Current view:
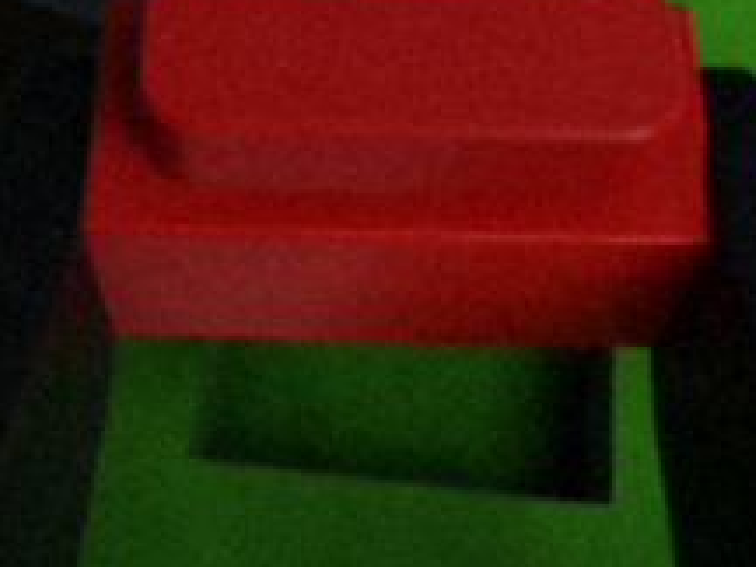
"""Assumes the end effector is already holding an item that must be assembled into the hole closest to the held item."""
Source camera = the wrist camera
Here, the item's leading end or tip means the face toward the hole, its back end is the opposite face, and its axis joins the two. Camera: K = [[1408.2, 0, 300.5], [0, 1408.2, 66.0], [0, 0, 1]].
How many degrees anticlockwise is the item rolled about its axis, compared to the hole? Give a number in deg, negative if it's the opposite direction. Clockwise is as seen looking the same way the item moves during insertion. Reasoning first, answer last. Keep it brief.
Across its leading end, its midline runs from (118, 223) to (643, 236)
Matched to the hole, that would run from (121, 203) to (644, 257)
So it's rolled about 5° anticlockwise
Answer: +5
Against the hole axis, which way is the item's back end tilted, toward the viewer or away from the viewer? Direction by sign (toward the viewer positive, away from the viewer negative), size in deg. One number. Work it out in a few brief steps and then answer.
Leading end at (380, 230)
20 mm back along its center line: (399, 65)
If it were straight, that would be at (396, 85)
The difference has a component of 21.4 px away from the viewer
At about 17.85 px/mm, that's 21.4 / 17.85 = 1.2 mm
Its back end leans asin(1.2 / 20) = 3° that way, so its leading end points toward the viewer
Answer: -3
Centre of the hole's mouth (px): (406, 381)
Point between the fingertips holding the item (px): (357, 101)
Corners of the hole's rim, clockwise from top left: (215, 266), (614, 308), (612, 505), (187, 457)
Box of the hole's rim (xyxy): [187, 266, 614, 505]
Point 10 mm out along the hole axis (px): (413, 347)
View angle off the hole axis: 15 degrees
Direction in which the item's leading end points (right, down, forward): [0.00, 0.51, 0.86]
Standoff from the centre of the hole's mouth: 33.6 mm
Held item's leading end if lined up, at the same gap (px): (437, 239)
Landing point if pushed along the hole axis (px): (363, 374)
